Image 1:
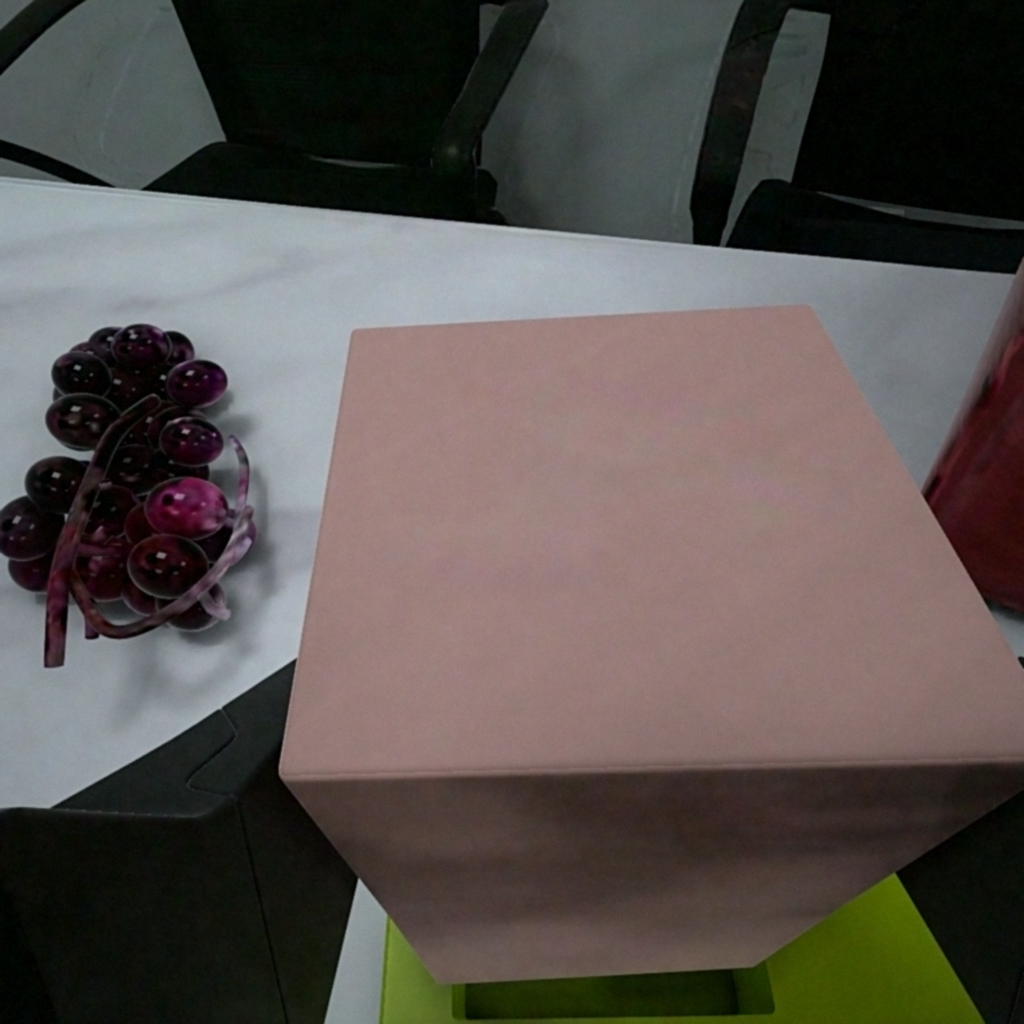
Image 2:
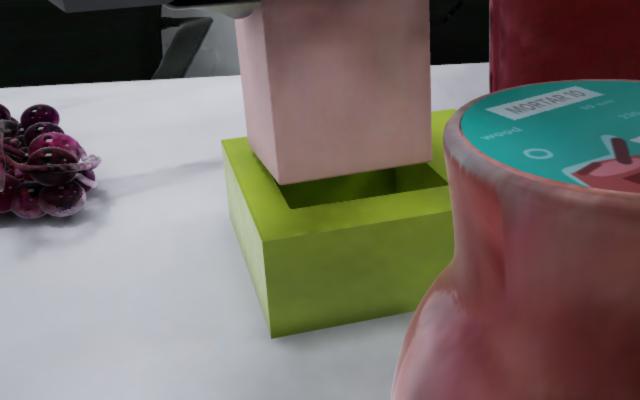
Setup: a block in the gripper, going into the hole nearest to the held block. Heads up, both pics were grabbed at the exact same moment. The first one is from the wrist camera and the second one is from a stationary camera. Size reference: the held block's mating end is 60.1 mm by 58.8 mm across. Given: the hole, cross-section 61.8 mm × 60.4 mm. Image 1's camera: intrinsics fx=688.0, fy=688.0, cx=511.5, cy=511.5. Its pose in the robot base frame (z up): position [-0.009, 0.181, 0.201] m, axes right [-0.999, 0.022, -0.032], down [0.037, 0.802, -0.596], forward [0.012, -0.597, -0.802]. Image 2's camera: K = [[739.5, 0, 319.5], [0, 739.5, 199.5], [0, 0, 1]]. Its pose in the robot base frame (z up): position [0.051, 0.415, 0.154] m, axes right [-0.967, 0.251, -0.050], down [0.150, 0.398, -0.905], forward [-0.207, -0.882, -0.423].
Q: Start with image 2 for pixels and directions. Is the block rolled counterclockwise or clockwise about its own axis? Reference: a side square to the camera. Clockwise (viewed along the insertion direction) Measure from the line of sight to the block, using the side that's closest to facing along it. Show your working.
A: Across its leading end, its midline runs from (261, 164) to (403, 142)
Square to the camera, that would run from (260, 158) to (409, 148)
So it's rolled about 16° counterclockwise
So: counterclockwise
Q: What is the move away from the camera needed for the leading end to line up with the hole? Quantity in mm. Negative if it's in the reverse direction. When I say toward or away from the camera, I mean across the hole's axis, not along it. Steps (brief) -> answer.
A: Leading end at (334, 153), hole at (348, 167)
Gap along the axis ≈ 4.9 mm
Pushed straight in, it lands at (335, 164)
Its miss has a component of 3.6 px farther from the camera
Scale that way ≈ 0.95 px/mm
Offset = 3.6 / 0.95 = 3.8 mm
So: -3.8
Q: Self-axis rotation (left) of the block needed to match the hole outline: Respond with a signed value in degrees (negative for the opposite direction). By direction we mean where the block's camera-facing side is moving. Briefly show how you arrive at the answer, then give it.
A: Across its leading end, its midline runs from (261, 164) to (403, 142)
Matched to the hole, that would run from (261, 163) to (404, 143)
So it's rolled about 2° right
So: 2
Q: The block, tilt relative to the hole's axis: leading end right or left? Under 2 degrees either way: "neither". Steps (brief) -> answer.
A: Leading end at (334, 153)
50 mm back along its center line: (326, 27)
If it were straight, that would be at (329, 29)
The difference has a component of 2.8 px left
At about 2.65 px/mm, that's 2.8 / 2.65 = 1.1 mm
Its rear end leans asin(1.1 / 50) = 1° that way, so its leading end points right
So: neither
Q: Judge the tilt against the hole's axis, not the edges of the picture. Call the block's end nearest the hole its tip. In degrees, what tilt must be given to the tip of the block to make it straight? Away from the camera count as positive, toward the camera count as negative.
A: +4°
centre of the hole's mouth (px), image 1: (597, 844)
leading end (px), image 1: (577, 814)
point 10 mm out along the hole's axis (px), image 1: (600, 834)
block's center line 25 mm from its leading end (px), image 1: (582, 770)
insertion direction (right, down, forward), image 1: [0.03, 0.60, 0.80]
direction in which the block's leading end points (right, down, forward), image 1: [0.03, 0.66, 0.75]
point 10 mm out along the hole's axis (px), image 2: (347, 144)
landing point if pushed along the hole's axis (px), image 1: (576, 819)
